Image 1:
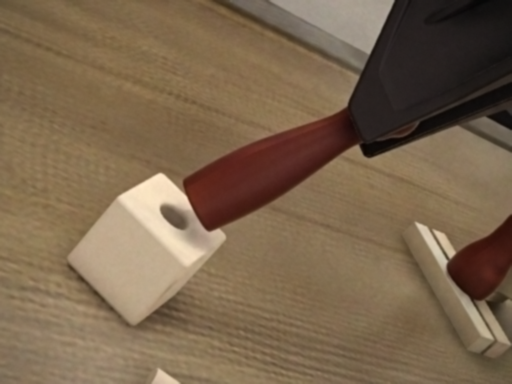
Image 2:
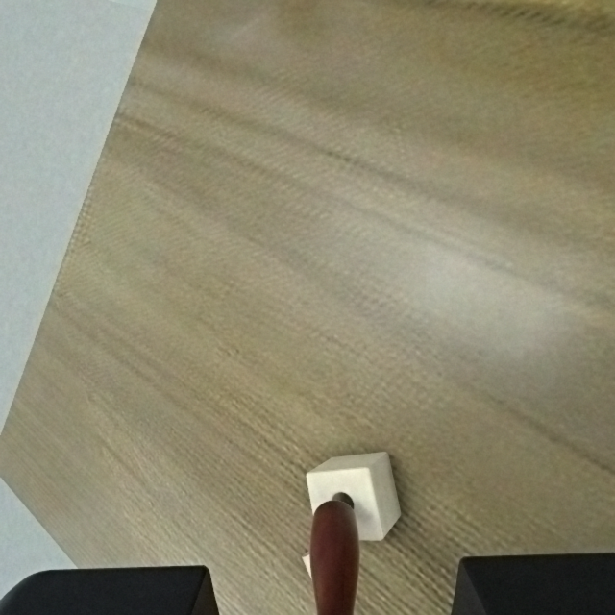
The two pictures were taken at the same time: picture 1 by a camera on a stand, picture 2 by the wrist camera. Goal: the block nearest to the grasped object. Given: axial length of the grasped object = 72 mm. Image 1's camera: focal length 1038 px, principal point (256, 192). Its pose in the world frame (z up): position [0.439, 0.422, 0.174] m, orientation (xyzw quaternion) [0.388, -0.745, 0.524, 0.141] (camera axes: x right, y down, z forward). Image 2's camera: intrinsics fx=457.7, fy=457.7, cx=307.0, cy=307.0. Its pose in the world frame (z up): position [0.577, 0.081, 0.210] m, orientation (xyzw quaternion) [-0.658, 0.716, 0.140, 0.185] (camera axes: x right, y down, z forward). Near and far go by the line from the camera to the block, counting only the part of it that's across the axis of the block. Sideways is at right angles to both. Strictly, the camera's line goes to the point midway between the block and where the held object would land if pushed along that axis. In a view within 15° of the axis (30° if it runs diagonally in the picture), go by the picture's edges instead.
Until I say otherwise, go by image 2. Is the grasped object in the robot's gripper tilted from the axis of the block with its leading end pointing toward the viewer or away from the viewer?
Away
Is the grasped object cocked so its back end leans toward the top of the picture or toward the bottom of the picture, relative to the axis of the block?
Down
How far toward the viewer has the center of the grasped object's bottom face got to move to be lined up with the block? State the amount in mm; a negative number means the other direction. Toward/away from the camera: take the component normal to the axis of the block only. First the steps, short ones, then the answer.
Image 2: leading end at (334, 518), block at (342, 505)
Image 1: leading end at (195, 206), block at (175, 216)
Let g be the gap along the axis, d the offset away from image 2's camera, and s the offset downward in image 2
s ≈ 1.6 mm
In image 2 it looks 5.4 mm out along the axis: 0.5 g + 0.87 d - 0.01 s = 5.4
In image 1 it looks 5.9 mm out along the axis: 0.88 g - 0.43 d + 0.2 s = 5.9
Solving: g = 7.3 mm, d = 2.0 mm
Answer: +2.0
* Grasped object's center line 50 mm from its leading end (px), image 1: (349, 129)
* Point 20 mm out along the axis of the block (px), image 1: (216, 170)
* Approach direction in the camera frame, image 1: [-0.62, 0.67, 0.41]
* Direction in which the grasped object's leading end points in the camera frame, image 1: [-0.89, 0.44, 0.07]
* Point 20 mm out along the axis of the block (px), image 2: (321, 523)
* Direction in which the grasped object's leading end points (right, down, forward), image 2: [0.03, -0.20, 0.98]
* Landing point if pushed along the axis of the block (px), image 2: (341, 511)
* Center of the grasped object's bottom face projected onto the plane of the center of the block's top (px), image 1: (180, 222)
